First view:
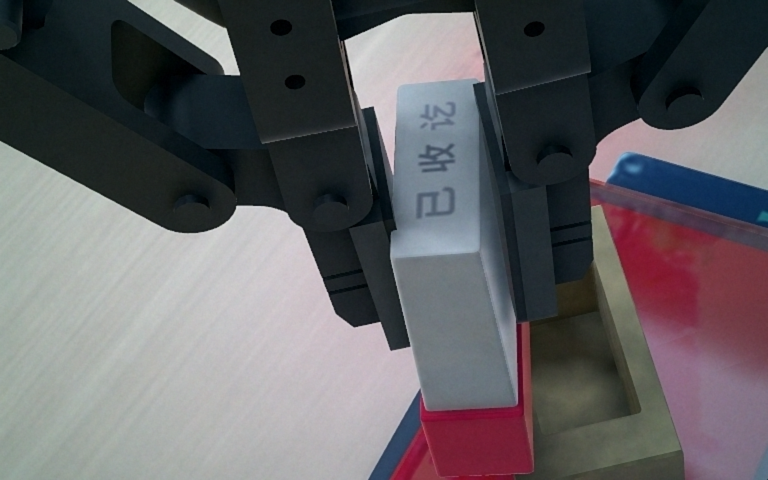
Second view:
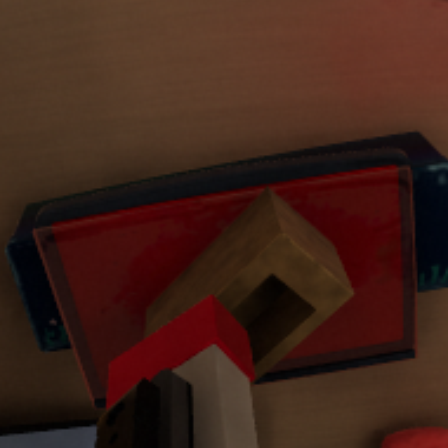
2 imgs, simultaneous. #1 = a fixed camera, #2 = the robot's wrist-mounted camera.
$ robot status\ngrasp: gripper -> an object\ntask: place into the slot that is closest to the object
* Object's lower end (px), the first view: (484, 385)
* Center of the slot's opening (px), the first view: (567, 338)
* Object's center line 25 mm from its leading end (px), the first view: (468, 310)
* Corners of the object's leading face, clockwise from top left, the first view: (439, 304), (528, 298), (534, 474), (437, 478)
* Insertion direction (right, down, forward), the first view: [0.19, 0.60, 0.78]
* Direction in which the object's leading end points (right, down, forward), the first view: [0.17, 0.60, 0.78]
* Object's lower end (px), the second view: (177, 347)
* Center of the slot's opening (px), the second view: (248, 334)
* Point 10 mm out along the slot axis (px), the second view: (251, 353)
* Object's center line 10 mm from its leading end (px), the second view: (178, 369)
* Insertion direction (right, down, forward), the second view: [-0.01, -0.55, 0.84]
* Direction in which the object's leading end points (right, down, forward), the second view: [-0.02, -0.57, 0.82]
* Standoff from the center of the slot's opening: 10.0 mm
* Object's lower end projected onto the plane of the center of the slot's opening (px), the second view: (177, 328)
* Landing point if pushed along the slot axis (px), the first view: (491, 411)
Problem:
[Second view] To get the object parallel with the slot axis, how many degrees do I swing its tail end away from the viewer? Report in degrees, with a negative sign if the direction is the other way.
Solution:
-1
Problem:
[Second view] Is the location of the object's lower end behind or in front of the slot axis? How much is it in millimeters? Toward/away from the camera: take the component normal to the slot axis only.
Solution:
In front, 4.7 mm
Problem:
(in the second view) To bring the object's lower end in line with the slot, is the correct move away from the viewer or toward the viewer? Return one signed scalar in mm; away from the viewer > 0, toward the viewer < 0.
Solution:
4.7
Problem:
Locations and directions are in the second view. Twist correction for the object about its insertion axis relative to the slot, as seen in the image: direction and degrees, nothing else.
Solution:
counterclockwise 11°
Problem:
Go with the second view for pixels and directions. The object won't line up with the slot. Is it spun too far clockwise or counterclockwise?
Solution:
It's spun 11° too far clockwise.
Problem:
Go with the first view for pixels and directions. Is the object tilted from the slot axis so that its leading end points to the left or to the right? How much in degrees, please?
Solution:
Left, 1°
